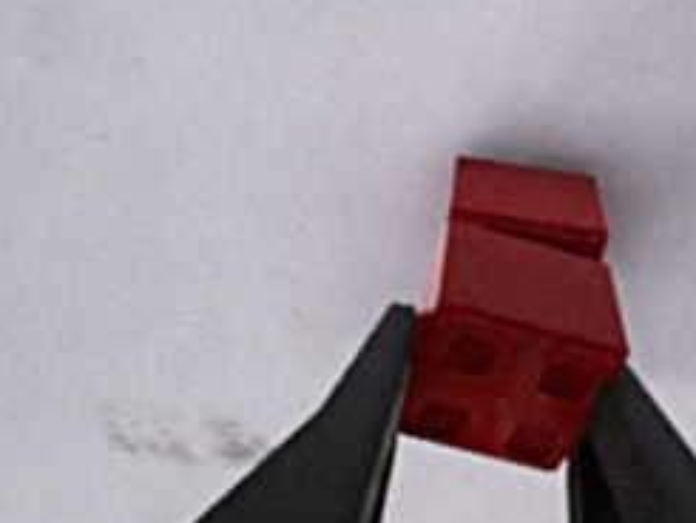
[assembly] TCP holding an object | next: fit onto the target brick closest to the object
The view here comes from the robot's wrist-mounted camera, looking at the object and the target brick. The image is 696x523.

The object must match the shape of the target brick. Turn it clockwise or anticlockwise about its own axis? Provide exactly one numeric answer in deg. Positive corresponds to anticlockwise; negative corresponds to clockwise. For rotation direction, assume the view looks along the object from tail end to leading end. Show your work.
Across its leading end, its midline runs from [425, 280] to [579, 323]
Matched to the target brick, that would run from [423, 289] to [583, 314]
So it's rolled about 9° clockwise
Answer: +9
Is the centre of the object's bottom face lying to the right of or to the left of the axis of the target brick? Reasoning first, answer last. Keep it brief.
Leading end at [503, 301], target brick at [515, 289]
Gap along the axis ≈ 3.4 mm
Pushed straight on, it lands at [503, 288]
Its miss has a component of 12.3 px to the left
Scale that way ≈ 5.11 px/mm
Offset = 12.3 / 5.11 = 2.4 mm
Answer: left
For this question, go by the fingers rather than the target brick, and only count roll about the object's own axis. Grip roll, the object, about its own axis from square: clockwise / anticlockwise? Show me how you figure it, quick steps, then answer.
Across its leading end, its midline runs from [425, 280] to [579, 323]
Square in the fingers, that would run from [423, 289] to [583, 314]
So it's rolled about 9° clockwise
Answer: clockwise
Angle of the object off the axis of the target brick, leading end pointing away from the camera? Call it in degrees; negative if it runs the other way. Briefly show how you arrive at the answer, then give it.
Leading end at [503, 301]
20 mm back along its center line: [503, 396]
If it were straight, that would be at [503, 395]
The difference has a component of 0.7 px further from the camera
At about 4.37 px/mm, that's 0.7 / 4.37 = 0.2 mm
Its tail end leans asin(0.2 / 20) = 1° that way, so its leading end points nearer to the camera
Answer: -1
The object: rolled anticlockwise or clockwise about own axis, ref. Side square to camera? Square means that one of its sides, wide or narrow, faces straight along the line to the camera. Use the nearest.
clockwise
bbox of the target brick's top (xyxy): [434, 219, 604, 352]
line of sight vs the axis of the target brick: 43°
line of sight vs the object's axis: 45°
